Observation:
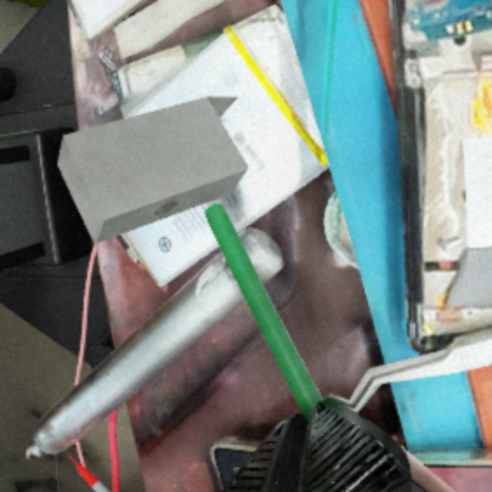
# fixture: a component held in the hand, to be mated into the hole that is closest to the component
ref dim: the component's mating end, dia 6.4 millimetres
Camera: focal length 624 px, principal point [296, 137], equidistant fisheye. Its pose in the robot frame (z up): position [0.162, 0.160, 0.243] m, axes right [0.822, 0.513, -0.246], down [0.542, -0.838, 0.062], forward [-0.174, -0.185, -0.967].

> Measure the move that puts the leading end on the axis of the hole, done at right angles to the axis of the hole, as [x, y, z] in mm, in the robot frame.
[-5.0, -12.9, 0.4]
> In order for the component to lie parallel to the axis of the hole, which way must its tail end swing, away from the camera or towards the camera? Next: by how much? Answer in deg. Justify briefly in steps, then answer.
If it were straight, the component would be seen about 74° from end-on
It's seen about 64° from end-on
Its tail end leans 74 - 64 = 10° towards the camera, so its leading end points away from the camera
Answer: Away, 10 deg
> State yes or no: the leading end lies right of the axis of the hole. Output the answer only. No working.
Yes
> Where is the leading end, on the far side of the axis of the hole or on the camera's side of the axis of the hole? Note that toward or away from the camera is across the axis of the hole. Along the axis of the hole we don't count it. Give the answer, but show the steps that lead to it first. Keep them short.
Leading end at [213, 208], hole at [166, 208]
Gap along the axis ≈ 9.4 mm
Pushed straight in, it lands at [198, 183]
Its miss has a component of 6.1 px towards the camera
Scale that way ≈ 1.05 px/mm
Offset = 6.1 / 1.05 = 5.8 mm
Answer: Camera's side
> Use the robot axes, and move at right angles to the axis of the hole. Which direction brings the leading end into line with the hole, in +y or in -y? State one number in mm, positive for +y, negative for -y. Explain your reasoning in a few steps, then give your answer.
Move right ≈ -12.5 mm, along [0.41, 0.80, -0.44]
Move away from the camera ≈ 5.8 mm, along [0.02, -0.49, -0.87]
y: -12.5 × 0.8 + 5.8 × -0.49 = -12.8 mm
Answer: -12.8
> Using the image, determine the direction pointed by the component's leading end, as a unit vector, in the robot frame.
[-0.86, 0.32, -0.40]
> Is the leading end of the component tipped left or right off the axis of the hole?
Right
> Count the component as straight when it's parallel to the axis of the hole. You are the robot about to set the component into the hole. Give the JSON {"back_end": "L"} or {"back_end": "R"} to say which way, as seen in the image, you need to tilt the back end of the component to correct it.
{"back_end": "R"}
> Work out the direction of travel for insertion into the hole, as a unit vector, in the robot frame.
[-0.91, 0.35, -0.22]
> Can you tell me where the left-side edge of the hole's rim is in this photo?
[154, 214]
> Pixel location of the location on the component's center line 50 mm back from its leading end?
[287, 358]
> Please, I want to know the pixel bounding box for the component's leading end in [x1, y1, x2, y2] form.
[203, 202, 223, 215]
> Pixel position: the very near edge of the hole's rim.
[163, 204]
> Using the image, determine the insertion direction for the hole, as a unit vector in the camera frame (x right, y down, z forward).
[-0.52, -0.80, 0.31]
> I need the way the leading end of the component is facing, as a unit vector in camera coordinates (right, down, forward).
[-0.45, -0.76, 0.47]
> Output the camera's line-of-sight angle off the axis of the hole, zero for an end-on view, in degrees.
72 deg
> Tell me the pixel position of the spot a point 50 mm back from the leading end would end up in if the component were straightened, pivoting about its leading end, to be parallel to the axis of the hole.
[300, 354]
